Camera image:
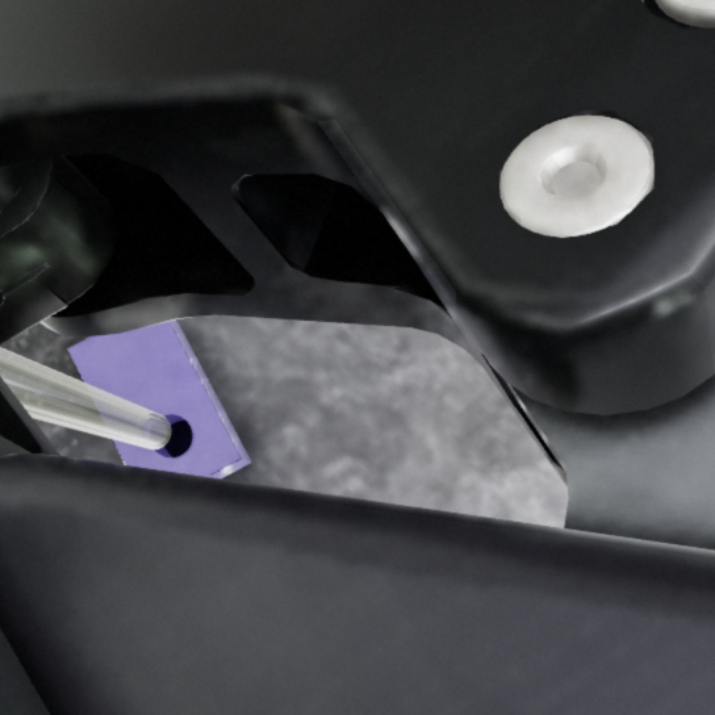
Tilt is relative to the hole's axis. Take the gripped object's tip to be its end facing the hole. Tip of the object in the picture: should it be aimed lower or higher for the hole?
higher
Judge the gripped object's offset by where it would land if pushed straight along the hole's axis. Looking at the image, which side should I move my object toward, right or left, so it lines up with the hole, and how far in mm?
Right, 5 mm
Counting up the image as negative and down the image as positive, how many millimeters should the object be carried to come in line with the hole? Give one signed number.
+1 mm
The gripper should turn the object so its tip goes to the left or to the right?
So the tip goes to the left.
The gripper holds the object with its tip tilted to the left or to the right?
The tip is tilted to the right.
